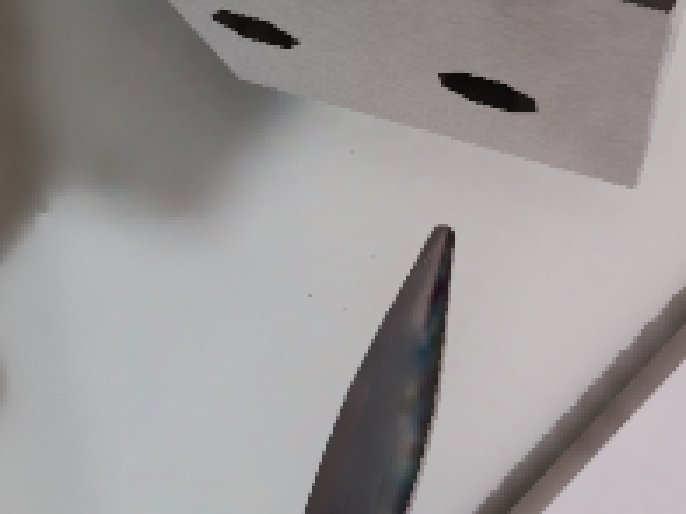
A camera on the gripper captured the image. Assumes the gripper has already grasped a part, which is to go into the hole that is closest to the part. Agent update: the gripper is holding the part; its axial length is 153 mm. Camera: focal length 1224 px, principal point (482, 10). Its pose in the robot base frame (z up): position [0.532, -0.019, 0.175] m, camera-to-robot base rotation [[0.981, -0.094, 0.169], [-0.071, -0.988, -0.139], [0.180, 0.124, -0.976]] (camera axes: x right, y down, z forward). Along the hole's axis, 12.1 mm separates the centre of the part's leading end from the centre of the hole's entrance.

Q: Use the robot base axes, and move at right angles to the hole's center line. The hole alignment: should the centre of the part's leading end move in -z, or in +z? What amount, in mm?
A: -z, 3.2 mm
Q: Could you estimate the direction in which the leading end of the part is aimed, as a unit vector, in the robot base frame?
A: [0.42, 0.85, -0.33]
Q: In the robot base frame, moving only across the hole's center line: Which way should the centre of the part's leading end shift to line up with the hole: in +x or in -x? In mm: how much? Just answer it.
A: +x, 0.2 mm
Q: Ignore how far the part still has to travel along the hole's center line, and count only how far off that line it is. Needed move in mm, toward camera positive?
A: -3.5 mm
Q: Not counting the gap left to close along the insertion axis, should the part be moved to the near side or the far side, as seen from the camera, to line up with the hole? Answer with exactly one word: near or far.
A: far
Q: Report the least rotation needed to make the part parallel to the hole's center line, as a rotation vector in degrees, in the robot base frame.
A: [-2, 1, -1]
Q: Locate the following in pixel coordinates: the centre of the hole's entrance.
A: (487, 93)
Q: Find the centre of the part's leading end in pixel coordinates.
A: (446, 225)
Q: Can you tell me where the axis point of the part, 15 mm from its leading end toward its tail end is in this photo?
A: (387, 417)
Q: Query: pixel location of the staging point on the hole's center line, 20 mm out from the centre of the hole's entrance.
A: (415, 326)
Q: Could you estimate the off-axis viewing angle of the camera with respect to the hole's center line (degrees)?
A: 76°
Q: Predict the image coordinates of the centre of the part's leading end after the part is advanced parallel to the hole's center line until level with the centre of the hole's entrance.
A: (490, 82)
